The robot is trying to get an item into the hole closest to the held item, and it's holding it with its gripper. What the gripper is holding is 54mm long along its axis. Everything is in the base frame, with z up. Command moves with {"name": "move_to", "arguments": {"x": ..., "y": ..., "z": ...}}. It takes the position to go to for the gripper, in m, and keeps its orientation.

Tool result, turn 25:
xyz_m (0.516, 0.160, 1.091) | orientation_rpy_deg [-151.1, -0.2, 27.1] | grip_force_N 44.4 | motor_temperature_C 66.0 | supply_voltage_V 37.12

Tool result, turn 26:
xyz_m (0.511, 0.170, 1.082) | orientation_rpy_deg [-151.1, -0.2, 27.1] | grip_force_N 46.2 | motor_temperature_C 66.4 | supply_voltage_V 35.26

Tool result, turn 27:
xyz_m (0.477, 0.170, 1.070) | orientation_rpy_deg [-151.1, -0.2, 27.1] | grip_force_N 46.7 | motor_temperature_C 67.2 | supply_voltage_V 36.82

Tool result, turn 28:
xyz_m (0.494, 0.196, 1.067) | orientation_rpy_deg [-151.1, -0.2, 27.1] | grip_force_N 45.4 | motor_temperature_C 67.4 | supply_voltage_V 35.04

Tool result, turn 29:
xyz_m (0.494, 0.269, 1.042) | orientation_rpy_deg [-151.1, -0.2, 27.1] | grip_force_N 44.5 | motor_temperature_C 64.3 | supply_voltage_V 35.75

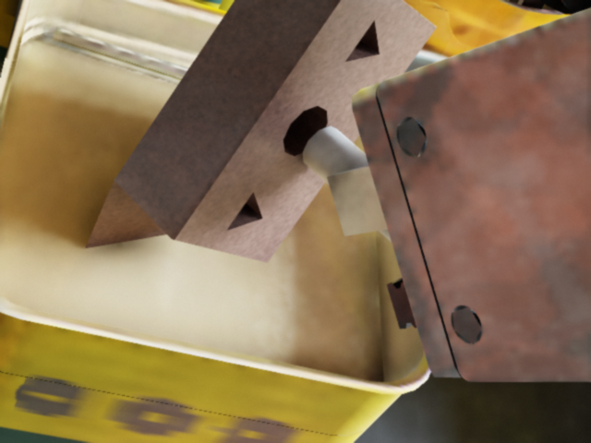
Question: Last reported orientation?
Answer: [-151.1, -0.2, 27.1]
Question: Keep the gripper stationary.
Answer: {"name": "move_to", "arguments": {"x": 0.494, "y": 0.269, "z": 1.042}}
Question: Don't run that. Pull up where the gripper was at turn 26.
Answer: (0.511, 0.170, 1.082)
